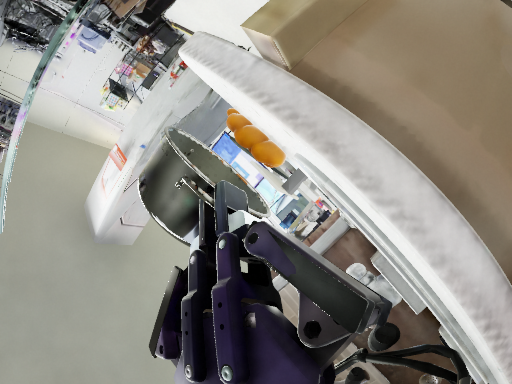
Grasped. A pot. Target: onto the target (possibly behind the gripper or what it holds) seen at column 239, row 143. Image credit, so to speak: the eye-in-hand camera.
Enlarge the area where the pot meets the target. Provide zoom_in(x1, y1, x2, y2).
zoom_in(120, 90, 290, 260)
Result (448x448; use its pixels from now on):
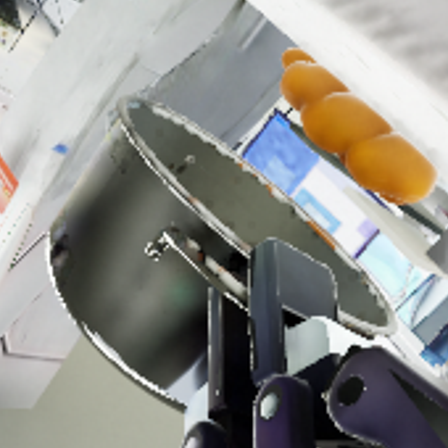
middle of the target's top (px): x=315, y=141
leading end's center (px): x=265, y=206
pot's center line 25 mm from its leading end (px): x=223, y=256
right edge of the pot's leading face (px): x=398, y=318
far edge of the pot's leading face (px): x=280, y=187
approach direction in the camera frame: [0.67, -0.72, -0.20]
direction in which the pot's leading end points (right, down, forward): [0.66, -0.73, -0.15]
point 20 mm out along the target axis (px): x=279, y=183
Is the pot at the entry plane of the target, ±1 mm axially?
no
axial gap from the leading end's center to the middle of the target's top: 0.030 m
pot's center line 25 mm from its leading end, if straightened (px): x=223, y=255
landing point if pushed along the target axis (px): x=319, y=144
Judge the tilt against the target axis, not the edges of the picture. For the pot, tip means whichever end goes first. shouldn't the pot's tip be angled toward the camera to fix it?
yes
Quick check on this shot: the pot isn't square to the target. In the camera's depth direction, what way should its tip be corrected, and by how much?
Toward the camera, 2.8°
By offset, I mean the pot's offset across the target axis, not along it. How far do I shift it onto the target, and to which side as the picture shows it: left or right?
2 mm to the left
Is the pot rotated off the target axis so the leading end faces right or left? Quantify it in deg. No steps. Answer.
0.6° left
